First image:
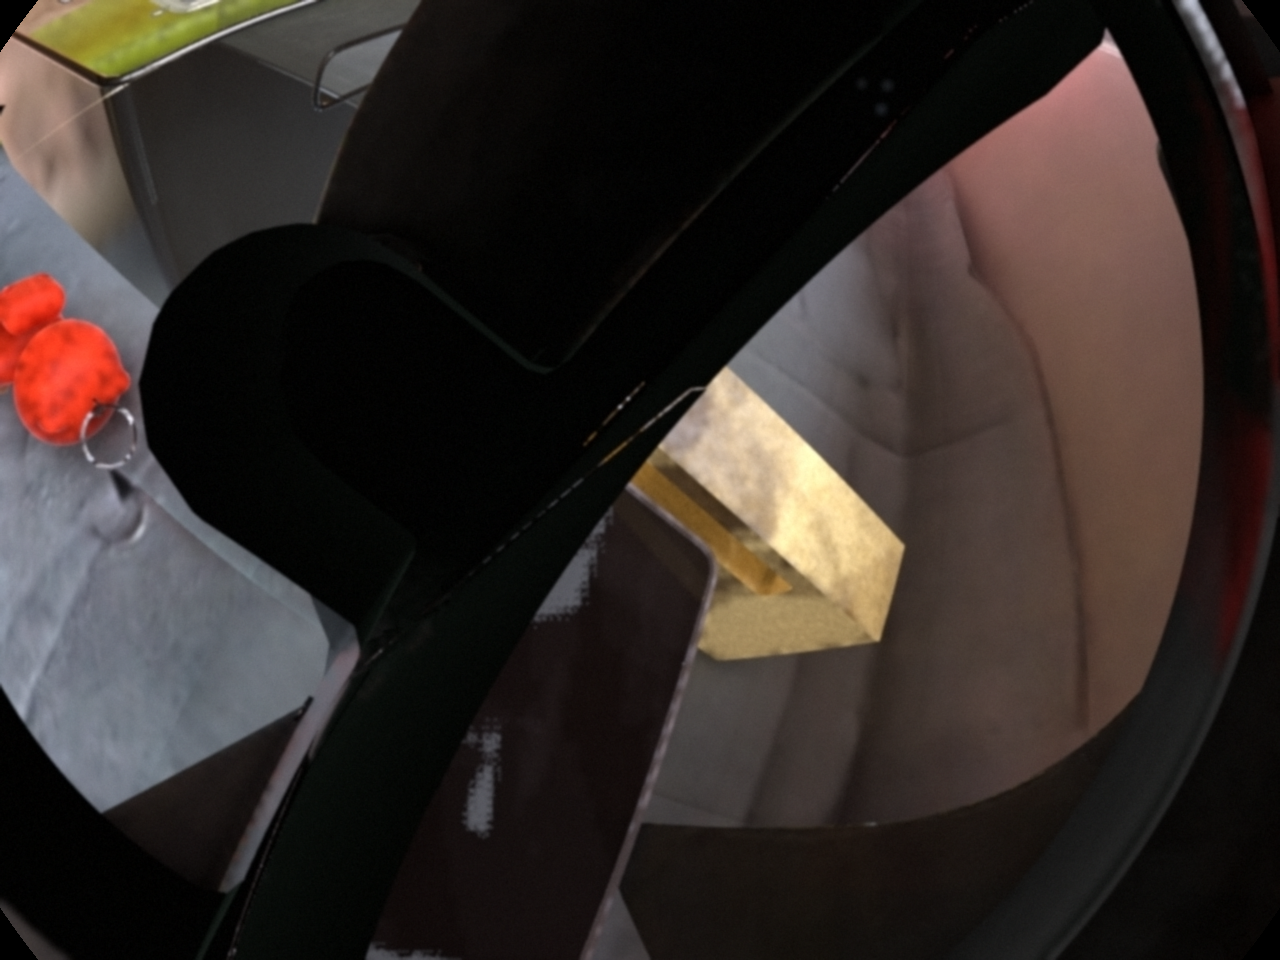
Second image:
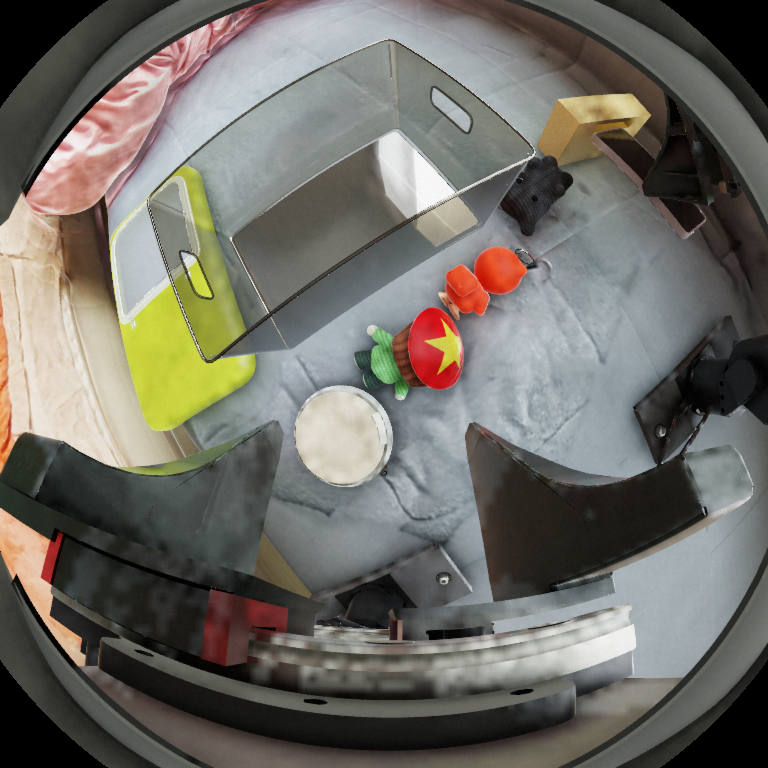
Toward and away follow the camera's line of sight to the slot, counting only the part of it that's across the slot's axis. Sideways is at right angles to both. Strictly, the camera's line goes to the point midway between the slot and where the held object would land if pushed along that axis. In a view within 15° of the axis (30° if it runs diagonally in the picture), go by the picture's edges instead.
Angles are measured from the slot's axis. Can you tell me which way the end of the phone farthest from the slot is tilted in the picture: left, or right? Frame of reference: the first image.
Right
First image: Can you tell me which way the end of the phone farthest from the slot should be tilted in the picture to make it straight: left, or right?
Left
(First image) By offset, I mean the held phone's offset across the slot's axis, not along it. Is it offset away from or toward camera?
Toward
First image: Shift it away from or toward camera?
Away
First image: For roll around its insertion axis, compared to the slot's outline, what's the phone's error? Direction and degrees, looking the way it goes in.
Clockwise 6°
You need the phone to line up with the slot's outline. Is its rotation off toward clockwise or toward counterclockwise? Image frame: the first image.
It's off toward clockwise.
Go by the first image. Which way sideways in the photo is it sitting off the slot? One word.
left
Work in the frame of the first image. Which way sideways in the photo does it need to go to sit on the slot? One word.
right
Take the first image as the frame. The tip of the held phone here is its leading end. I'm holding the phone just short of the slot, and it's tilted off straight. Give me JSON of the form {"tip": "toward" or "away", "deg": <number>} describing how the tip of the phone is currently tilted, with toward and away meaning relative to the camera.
{"tip": "away", "deg": 6}
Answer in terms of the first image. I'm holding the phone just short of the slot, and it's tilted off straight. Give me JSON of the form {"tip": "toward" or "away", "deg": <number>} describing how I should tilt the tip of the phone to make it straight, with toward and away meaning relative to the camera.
{"tip": "toward", "deg": 6}
